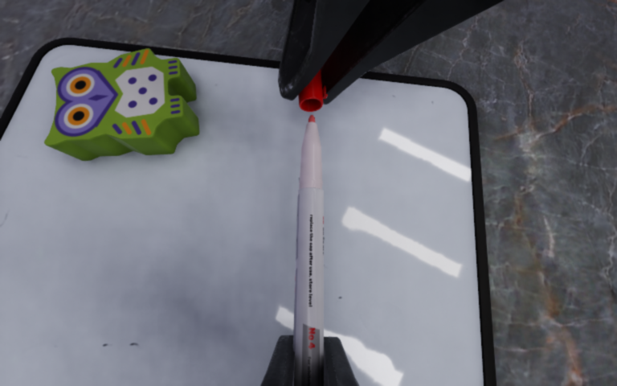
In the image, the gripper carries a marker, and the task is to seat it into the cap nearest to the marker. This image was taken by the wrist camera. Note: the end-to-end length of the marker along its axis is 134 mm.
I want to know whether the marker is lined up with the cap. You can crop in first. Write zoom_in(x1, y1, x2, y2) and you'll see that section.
zoom_in(230, 50, 360, 180)
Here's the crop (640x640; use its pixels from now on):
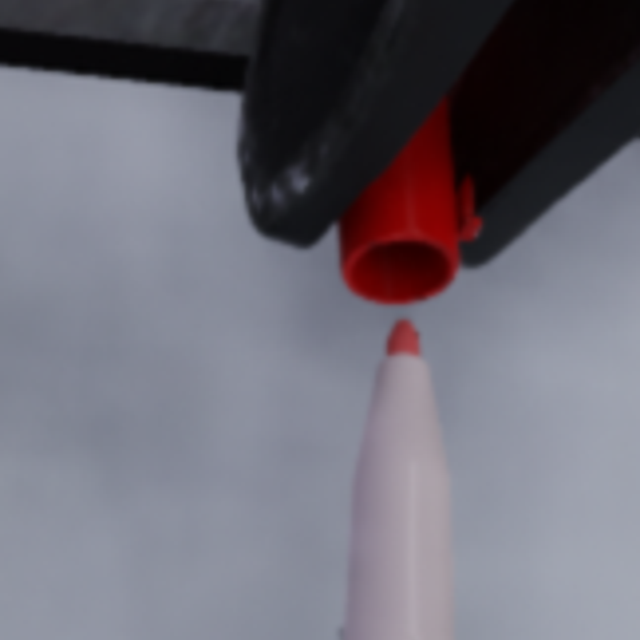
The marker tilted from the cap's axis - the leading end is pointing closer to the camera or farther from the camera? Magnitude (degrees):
1° farther
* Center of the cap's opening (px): (400, 271)
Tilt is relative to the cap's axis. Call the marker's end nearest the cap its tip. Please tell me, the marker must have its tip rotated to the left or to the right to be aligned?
To the left.
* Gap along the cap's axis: 6 mm
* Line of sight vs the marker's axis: 58°
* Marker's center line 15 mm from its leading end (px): (401, 484)
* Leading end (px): (404, 321)
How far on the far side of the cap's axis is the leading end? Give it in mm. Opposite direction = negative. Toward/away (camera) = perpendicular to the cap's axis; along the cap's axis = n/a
-2
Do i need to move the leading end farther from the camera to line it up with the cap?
Yes
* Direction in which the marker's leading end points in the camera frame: [0.02, -0.97, 0.25]
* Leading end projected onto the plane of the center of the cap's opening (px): (399, 255)
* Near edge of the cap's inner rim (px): (398, 240)
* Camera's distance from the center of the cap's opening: 10.9 cm
